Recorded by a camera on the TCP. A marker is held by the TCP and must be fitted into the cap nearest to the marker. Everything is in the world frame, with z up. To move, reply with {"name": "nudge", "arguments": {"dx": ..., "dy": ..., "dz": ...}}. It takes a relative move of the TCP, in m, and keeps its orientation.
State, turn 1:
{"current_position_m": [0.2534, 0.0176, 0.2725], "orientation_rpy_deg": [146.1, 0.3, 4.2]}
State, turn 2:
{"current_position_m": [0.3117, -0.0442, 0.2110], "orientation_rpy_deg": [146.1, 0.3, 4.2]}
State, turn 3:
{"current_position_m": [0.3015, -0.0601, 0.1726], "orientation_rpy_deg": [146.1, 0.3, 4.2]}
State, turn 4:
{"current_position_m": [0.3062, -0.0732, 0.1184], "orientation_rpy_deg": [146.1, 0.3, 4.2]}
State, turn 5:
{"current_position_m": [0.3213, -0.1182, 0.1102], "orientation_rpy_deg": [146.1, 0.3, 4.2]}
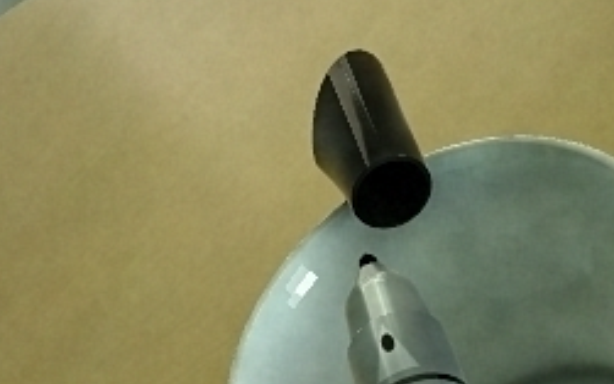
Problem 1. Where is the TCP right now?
[0.3213, -0.1182, 0.1102]
